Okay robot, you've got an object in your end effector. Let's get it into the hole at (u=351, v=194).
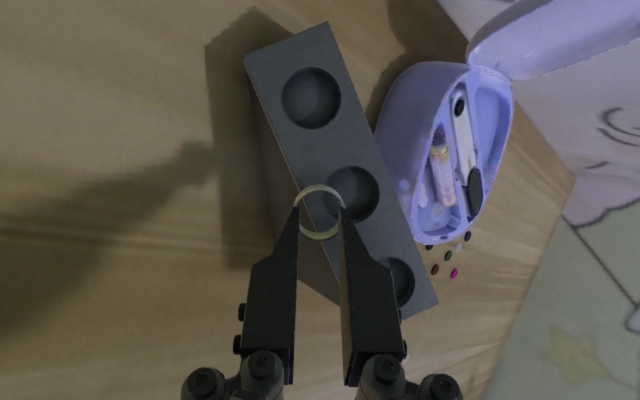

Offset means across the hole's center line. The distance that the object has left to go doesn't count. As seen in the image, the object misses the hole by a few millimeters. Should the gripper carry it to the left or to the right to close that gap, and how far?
To the right, 14 mm
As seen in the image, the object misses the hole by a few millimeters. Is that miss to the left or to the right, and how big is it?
To the left, 14 mm
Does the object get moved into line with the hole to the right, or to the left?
right
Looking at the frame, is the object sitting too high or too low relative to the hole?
Too low
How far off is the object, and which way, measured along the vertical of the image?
5 mm toward the bottom
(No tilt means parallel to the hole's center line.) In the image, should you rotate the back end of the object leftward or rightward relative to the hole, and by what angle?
Rightward, 4°
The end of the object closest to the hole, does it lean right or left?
It leans right.
